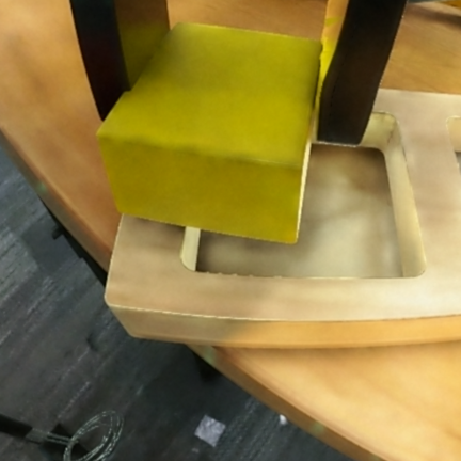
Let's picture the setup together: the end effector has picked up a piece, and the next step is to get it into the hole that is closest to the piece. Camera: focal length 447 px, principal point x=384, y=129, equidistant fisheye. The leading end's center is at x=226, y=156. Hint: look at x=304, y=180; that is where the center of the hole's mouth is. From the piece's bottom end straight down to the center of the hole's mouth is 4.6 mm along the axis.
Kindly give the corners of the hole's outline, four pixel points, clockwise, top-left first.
x=211, y=100, x=396, y=112, x=427, y=278, x=179, y=272
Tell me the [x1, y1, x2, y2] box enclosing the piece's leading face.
[116, 91, 316, 246]
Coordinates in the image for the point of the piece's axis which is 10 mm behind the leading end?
x=224, y=110
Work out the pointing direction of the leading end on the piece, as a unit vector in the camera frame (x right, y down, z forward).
[-0.20, 0.76, 0.62]
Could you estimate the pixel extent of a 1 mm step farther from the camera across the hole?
4.5
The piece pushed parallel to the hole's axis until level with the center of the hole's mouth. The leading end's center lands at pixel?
x=227, y=173
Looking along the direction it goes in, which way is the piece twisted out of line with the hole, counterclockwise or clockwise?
It's twisted 7° clockwise out of line.
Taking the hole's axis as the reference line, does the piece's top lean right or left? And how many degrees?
0°
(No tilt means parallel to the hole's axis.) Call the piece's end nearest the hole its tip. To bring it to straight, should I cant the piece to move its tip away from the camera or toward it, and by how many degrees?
Tip away from the camera, 6°
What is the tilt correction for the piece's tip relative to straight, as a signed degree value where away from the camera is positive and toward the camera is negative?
+6°
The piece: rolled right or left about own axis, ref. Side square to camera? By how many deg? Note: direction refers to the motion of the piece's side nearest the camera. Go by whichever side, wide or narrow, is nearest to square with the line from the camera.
16° left
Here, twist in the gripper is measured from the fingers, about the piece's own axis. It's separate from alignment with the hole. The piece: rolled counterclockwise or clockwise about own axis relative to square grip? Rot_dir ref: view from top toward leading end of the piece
clockwise
